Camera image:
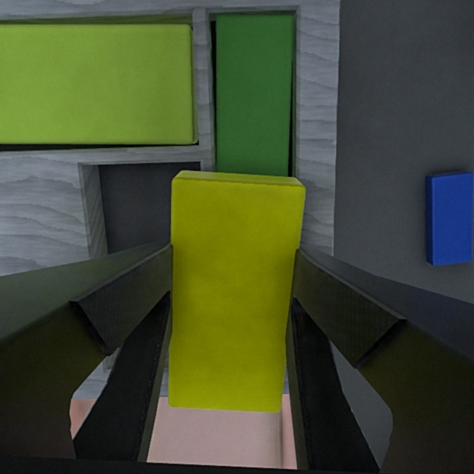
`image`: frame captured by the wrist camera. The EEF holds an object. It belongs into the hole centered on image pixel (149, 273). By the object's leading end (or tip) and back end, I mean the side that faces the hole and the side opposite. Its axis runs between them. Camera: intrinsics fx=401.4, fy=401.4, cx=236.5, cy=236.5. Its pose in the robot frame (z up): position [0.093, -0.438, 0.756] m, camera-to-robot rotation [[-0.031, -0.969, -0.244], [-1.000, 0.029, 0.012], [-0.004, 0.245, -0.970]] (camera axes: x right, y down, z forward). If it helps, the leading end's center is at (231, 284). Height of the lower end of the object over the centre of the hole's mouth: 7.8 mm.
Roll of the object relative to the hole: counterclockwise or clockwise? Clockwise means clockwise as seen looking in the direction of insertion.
Clockwise
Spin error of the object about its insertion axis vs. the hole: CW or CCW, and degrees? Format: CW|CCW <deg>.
CW 5
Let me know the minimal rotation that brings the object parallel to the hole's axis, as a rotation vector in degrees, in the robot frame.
[0, 3, 0]
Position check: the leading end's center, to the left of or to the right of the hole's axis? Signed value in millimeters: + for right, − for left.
21.9
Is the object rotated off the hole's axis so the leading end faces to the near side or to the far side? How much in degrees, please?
Near side, 2 degrees
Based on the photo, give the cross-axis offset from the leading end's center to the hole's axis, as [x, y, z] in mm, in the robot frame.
[1.1, 23.1, 0.0]
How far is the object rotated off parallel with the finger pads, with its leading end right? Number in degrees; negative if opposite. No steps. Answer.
0
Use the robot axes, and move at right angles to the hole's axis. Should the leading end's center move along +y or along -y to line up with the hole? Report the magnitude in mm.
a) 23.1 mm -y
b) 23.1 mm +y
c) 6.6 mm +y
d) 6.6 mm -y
b
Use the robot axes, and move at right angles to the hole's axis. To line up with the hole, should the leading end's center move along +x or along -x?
+x
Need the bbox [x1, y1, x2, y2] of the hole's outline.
[78, 159, 212, 372]
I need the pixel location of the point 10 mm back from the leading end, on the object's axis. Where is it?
(231, 301)
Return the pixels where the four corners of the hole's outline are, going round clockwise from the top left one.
(78, 163), (201, 159), (212, 369), (104, 372)
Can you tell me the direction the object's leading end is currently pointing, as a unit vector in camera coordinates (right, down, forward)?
[0.00, -0.29, 0.96]
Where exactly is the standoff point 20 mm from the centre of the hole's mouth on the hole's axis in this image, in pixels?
(131, 302)
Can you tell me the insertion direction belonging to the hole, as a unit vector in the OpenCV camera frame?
[0.00, -0.24, 0.97]
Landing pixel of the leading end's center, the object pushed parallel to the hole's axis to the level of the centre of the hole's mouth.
(232, 274)
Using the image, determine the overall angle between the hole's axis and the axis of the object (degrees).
3 degrees
